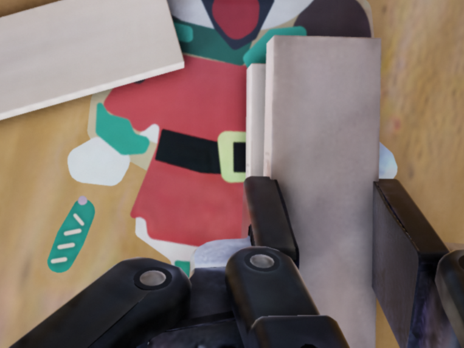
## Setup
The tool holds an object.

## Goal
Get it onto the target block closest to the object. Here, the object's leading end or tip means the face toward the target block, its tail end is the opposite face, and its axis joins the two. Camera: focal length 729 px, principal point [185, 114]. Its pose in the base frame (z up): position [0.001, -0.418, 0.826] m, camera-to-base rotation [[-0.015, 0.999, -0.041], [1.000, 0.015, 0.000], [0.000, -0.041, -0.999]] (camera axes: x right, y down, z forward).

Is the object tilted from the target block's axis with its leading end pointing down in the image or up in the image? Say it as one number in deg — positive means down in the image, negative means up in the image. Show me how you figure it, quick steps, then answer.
Leading end at [312, 202]
10 mm back along its center line: [320, 206]
If it were straight, that would be at [320, 206]
The difference has a component of 0.8 px down in the image
At about 4.44 px/mm, that's 0.8 / 4.44 = 0.2 mm
Its tail end leans asin(0.2 / 10) = 1° that way, so its leading end points up in the image
So: -1
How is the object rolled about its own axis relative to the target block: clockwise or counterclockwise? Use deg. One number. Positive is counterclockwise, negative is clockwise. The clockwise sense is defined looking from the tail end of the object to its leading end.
-1
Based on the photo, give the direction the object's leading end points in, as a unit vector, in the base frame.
[-0.02, 0.00, -1.00]
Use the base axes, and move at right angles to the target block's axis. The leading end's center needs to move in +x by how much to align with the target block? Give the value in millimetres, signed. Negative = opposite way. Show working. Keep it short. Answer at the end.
Move right ≈ -2.1 mm, along [-0.01, 1.00, 0.00]
Move down in the image ≈ 3.2 mm, along [1.00, 0.01, 0.00]
x: -2.1 × -0.01 + 3.2 × 1.0 = 3.2 mm
So: 3.2
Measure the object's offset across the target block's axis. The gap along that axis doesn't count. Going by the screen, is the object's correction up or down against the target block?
The correction is down on the screen.
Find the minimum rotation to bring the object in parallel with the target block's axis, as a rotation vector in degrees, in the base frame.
[0, -1, 0]
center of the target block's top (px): [297, 211]
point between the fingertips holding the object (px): [318, 215]
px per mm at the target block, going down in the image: 4.0
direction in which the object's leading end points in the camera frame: [0.00, 0.02, 1.00]
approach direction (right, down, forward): [0.00, 0.04, 1.00]
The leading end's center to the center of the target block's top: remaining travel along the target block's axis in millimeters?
Unclear when looking along the axis: about 2 to 22 mm. A look from the side would help.
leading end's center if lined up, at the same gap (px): [304, 216]
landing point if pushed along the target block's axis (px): [305, 199]
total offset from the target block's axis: 3.8 mm
